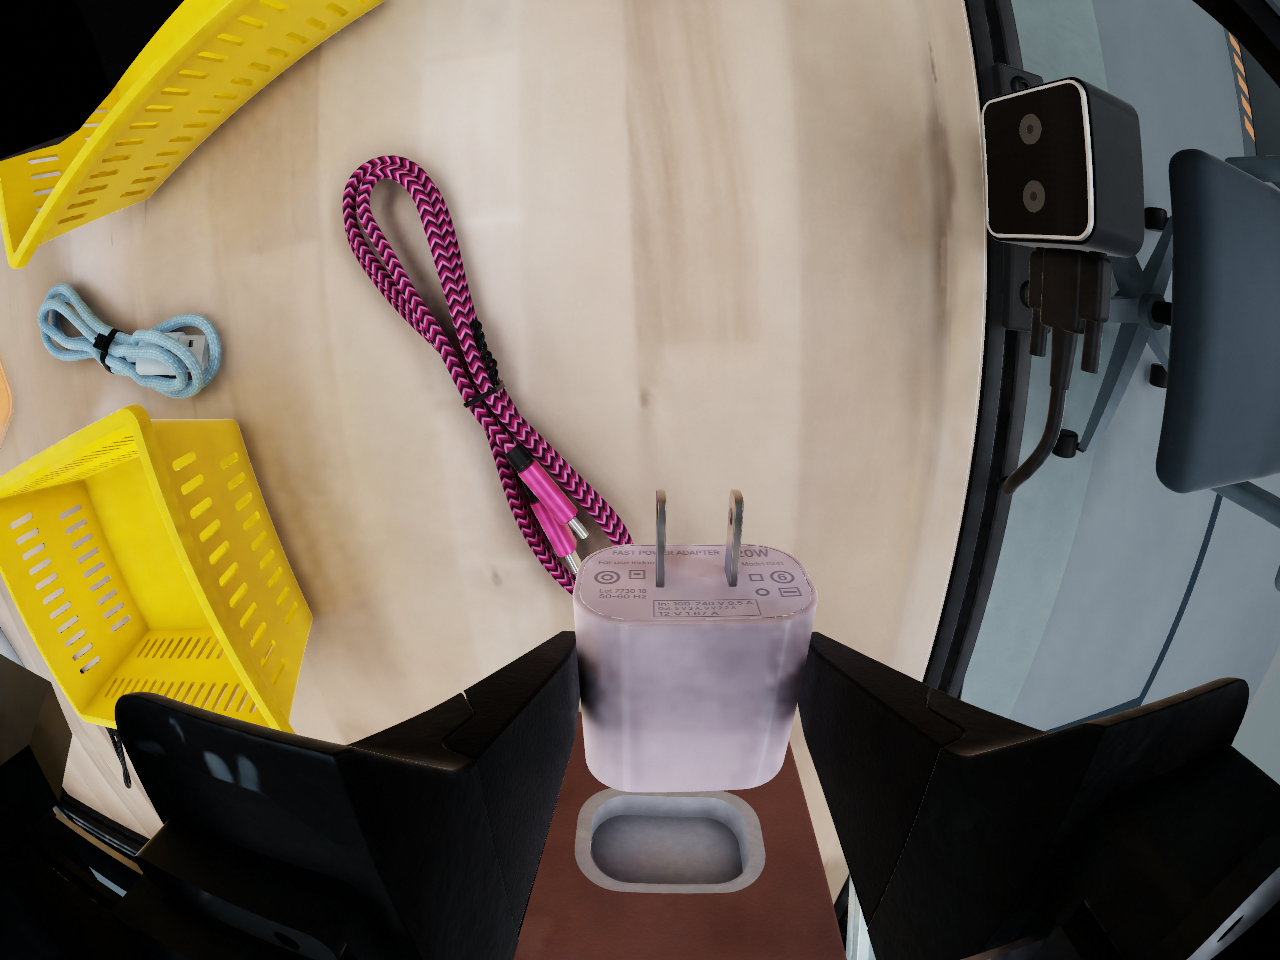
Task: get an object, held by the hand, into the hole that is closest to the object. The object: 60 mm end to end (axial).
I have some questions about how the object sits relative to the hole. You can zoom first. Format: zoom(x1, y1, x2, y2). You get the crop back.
zoom(270, 270, 960, 960)
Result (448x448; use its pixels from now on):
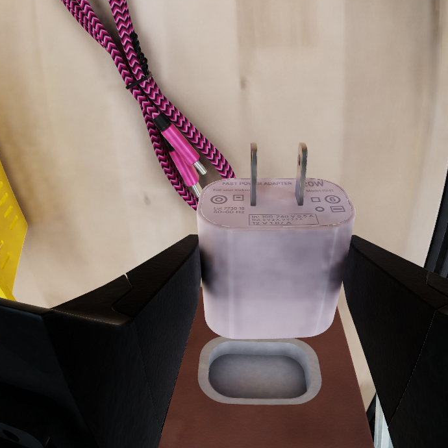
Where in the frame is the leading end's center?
(269, 307)
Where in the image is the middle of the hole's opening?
(260, 368)
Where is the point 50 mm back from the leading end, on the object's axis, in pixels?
(277, 177)
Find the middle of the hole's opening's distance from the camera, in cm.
17.9 cm
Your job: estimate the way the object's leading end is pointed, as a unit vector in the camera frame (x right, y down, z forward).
[0.00, 0.94, 0.34]
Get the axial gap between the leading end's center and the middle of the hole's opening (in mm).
57.3 mm
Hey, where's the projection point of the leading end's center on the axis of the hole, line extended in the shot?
(278, 285)
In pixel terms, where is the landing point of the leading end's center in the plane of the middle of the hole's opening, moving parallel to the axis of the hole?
(251, 389)
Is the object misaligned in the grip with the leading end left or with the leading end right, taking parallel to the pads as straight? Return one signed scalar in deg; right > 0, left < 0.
0
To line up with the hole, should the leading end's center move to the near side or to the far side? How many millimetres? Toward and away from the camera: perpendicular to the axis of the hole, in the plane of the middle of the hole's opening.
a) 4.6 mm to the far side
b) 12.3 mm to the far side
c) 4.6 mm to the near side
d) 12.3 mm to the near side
b
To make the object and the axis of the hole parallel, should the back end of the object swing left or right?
right
